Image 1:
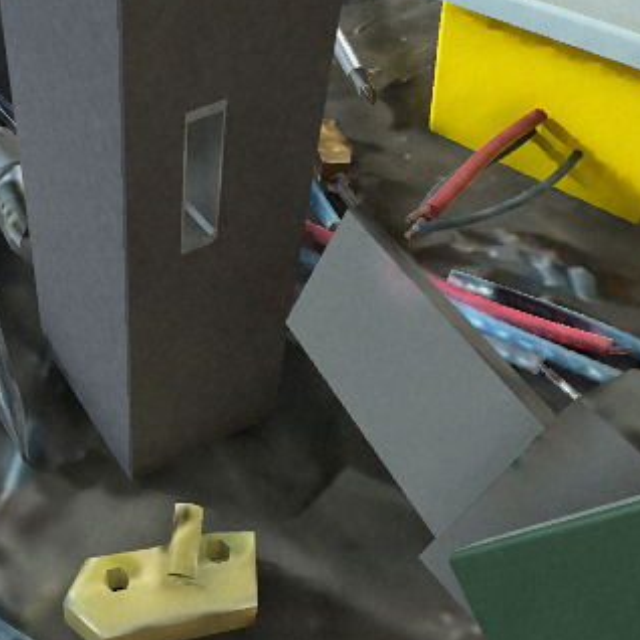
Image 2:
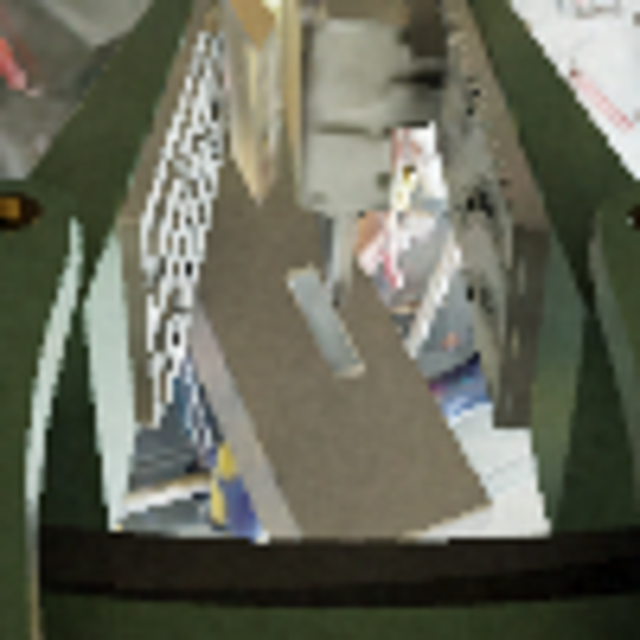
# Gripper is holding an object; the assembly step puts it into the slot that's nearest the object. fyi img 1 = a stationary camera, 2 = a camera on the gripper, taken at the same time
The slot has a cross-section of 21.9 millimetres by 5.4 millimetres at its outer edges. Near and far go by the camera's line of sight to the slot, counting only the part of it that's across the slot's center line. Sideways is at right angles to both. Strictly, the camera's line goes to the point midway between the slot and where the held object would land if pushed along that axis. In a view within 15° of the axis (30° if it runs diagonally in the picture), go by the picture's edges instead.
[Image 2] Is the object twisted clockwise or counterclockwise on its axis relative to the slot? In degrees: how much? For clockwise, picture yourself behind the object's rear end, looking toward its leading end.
13.9 deg clockwise

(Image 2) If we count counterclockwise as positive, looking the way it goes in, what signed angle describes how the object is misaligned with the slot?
-13.9°

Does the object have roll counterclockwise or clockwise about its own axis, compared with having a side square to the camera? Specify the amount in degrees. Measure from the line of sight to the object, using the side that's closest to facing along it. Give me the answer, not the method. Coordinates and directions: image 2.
11.5 deg counterclockwise

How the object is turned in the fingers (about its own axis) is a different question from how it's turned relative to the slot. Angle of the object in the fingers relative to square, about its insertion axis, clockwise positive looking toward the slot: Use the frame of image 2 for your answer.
-8.8°

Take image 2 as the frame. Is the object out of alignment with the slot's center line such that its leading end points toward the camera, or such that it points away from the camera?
toward

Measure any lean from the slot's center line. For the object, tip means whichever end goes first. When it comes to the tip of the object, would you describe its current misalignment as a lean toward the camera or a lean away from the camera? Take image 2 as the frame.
Toward

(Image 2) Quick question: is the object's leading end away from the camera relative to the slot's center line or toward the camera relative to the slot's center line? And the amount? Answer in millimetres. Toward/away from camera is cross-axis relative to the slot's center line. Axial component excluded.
3.5 mm toward

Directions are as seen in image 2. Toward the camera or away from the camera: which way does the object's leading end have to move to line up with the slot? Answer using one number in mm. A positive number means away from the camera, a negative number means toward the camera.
+3.5

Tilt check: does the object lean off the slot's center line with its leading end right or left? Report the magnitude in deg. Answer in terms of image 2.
0.5 deg right

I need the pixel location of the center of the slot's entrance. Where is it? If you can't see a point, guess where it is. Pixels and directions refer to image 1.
(202, 182)

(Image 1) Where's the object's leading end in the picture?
(318, 264)

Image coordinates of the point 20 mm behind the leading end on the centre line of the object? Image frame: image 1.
(432, 397)

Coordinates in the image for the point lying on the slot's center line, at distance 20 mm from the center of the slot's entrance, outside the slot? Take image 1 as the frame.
(292, 272)

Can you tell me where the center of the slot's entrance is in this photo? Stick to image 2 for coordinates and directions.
(324, 321)

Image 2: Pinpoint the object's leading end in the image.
(330, 267)

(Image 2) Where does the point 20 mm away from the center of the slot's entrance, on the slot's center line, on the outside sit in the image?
(328, 259)

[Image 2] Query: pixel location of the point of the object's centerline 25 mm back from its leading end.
(337, 161)

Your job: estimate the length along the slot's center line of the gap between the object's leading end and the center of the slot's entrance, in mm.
22.8

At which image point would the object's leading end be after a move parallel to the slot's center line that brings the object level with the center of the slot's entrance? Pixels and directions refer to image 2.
(325, 337)

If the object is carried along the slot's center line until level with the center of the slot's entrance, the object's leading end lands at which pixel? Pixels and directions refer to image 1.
(210, 160)
